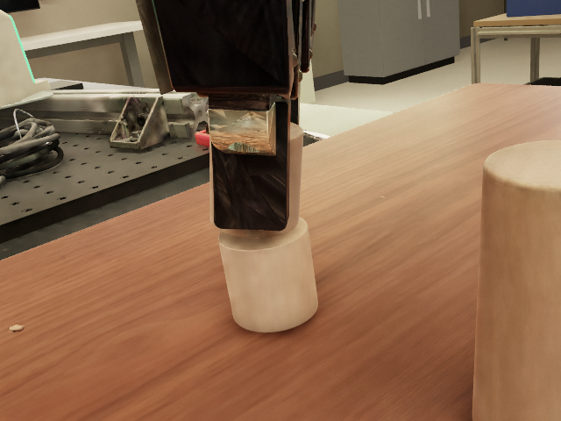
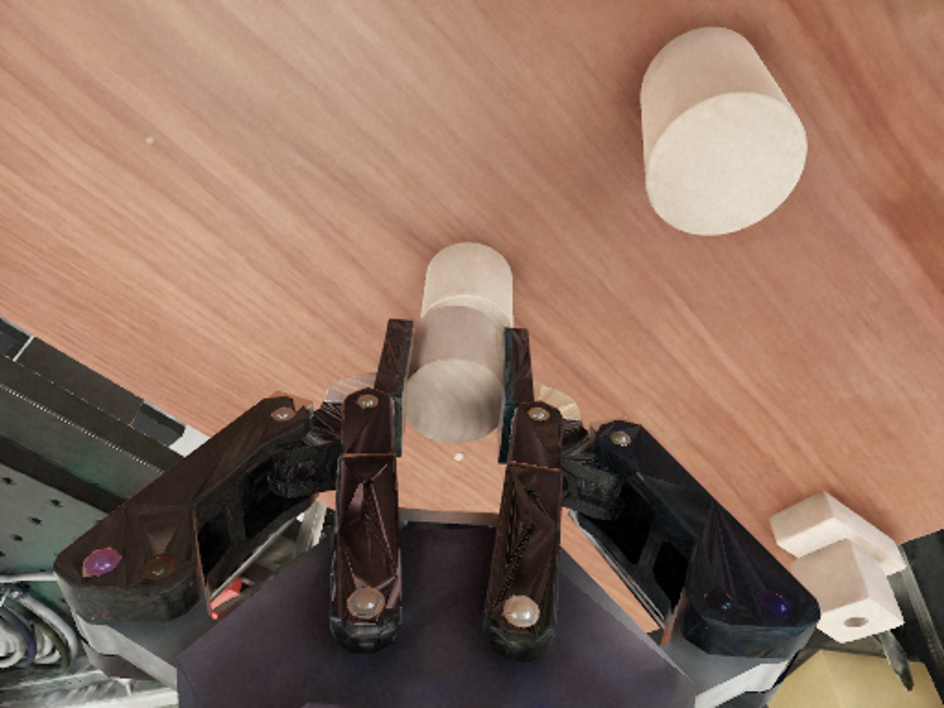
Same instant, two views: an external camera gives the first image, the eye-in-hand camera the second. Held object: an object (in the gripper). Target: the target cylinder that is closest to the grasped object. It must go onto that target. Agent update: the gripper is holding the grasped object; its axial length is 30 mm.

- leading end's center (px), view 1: [254, 219]
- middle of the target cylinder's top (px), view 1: [262, 230]
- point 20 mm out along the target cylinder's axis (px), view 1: [253, 170]
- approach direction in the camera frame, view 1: [0.13, 0.92, 0.36]
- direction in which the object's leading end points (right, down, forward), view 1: [-0.03, 0.92, 0.39]
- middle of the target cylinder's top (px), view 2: [466, 334]
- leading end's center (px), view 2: [456, 345]
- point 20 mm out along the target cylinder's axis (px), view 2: [463, 379]
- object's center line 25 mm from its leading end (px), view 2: [453, 393]
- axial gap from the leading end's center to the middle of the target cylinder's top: 3 mm
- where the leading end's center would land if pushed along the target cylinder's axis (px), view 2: [456, 339]
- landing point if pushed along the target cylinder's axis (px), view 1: [255, 227]

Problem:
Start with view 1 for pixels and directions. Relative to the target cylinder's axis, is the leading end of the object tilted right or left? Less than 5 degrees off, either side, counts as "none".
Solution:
left

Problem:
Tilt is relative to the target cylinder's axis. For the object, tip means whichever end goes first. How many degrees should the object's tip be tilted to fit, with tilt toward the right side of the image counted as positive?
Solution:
9°

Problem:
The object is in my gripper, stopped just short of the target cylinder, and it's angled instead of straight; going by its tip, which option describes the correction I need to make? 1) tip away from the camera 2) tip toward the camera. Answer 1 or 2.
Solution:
2

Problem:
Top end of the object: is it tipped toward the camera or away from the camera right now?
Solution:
toward

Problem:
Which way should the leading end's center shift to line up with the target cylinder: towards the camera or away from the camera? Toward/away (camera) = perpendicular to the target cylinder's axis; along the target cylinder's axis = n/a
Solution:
towards

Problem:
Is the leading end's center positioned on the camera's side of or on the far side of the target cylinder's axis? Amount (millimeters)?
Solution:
far side, 3 mm
